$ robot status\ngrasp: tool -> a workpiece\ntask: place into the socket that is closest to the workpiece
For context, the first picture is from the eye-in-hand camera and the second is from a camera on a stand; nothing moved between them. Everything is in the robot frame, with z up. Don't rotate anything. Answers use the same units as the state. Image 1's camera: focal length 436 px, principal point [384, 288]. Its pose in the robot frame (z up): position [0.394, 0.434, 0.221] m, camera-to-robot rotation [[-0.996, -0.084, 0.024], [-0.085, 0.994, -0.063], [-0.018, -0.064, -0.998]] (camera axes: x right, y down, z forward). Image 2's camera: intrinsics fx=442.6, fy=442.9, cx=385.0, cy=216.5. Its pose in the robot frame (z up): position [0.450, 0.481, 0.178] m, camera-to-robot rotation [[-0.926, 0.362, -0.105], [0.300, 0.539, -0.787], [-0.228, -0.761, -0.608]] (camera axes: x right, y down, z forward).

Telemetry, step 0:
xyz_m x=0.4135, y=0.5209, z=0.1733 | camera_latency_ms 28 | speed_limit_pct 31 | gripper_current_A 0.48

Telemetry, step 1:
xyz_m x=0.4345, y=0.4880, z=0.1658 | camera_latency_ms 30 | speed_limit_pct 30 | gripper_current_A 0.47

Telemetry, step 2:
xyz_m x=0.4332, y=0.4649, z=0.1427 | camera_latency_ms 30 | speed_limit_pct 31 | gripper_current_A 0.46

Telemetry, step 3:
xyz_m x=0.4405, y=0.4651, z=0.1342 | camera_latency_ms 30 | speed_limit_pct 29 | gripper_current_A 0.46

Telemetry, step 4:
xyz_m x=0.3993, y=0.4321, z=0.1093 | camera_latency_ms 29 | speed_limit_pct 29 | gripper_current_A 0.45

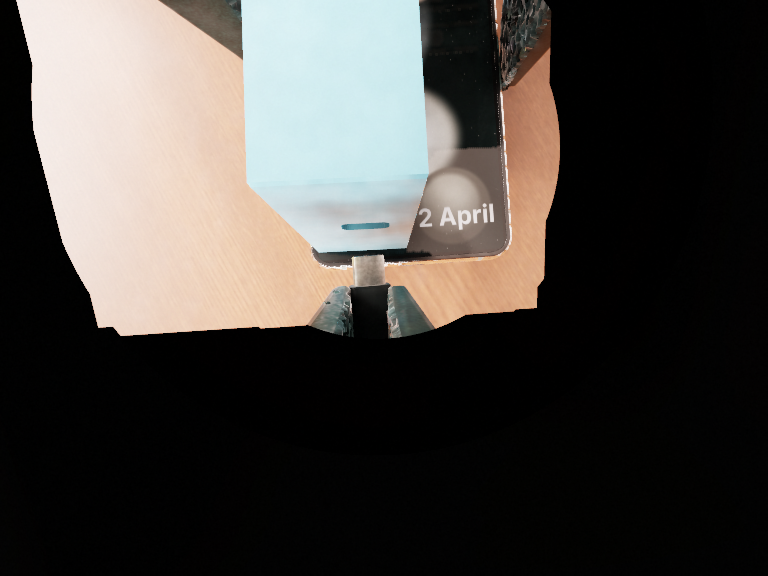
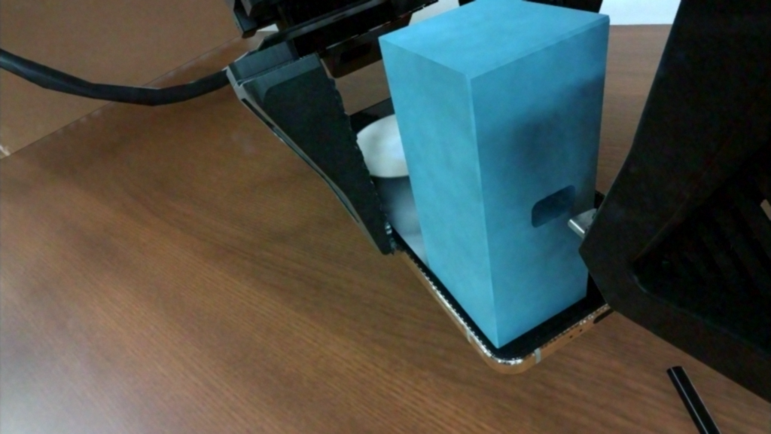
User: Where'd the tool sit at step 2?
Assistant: x=0.4332, y=0.4649, z=0.1427
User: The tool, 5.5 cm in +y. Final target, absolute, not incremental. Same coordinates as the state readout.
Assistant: x=0.3993, y=0.4871, z=0.1093
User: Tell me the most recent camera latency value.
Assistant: 29 ms
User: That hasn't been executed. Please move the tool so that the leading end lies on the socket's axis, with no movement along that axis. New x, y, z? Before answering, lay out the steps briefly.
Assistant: Now at x=0.3993, y=0.4321, z=0.1093
Move by x=0.0003, y=0.0000, z=-0.0020
x: 0.3993 + 0.0003 = 0.3996
y: 0.4321 + 0.0000 = 0.4321
z: 0.1093 - 0.0020 = 0.1073
Answer: x=0.3996, y=0.4321, z=0.1073
